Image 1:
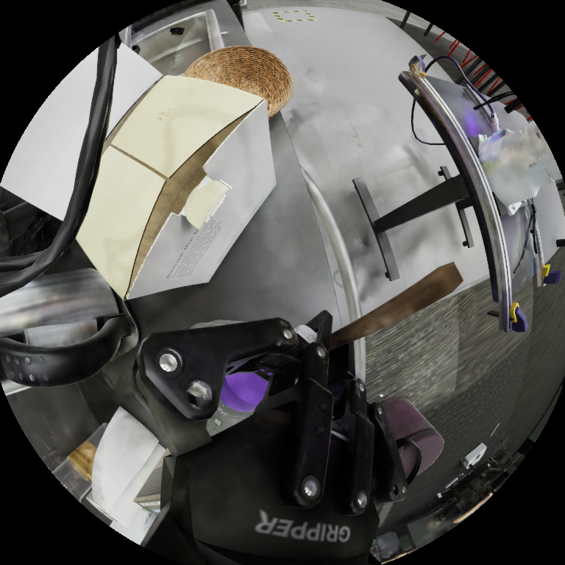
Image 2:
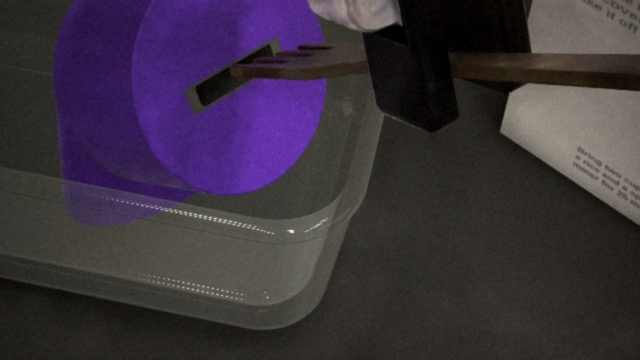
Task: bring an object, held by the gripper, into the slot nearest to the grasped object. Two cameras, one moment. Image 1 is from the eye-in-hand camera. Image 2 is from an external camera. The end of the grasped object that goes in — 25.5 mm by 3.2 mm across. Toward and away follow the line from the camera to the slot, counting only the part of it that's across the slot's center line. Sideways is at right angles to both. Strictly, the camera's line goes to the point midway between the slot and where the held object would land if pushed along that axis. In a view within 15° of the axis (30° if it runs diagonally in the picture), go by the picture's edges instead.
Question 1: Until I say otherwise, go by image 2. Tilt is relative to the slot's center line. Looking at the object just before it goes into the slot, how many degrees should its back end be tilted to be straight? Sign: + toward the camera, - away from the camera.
-11°
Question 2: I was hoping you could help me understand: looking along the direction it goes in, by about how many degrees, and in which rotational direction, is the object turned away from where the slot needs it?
10° clockwise
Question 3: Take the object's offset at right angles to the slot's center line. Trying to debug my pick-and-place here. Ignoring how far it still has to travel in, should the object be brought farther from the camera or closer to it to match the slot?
Farther
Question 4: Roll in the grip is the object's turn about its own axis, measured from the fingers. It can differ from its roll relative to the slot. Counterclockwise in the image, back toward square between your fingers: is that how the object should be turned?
Yes
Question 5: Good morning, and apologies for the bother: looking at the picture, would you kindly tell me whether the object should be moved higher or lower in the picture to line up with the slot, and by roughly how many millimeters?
Lower, by 4.6 mm
